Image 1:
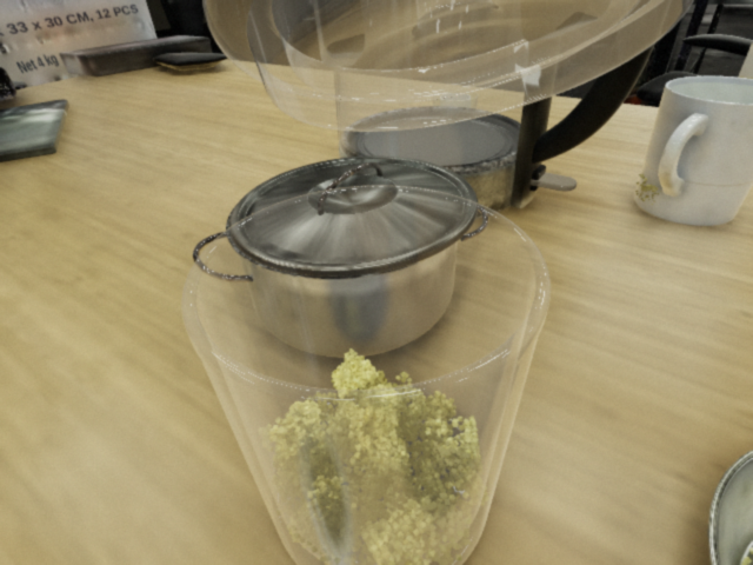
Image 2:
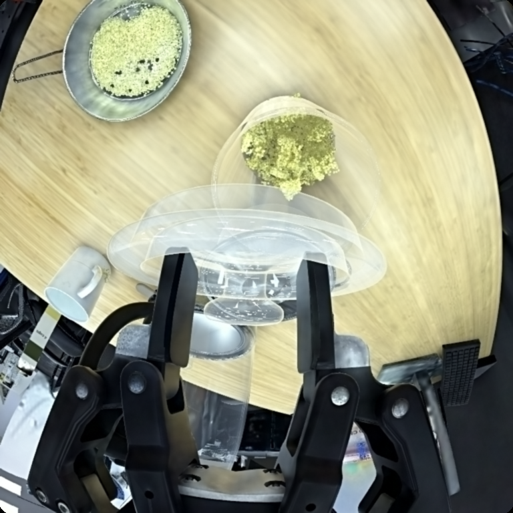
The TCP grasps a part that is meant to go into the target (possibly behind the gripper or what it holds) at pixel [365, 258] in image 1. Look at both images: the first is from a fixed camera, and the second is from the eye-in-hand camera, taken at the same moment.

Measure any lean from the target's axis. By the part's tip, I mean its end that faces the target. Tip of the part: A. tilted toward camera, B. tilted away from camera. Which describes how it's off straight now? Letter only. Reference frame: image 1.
A
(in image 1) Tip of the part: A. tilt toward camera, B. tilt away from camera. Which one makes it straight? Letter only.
B
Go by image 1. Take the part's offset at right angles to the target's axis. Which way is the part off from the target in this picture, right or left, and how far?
Right, 21 mm
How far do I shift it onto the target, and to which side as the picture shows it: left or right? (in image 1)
21 mm to the left
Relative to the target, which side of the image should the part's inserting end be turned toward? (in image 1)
Left
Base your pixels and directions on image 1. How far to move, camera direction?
4 mm toward the camera.
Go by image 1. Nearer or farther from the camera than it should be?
farther
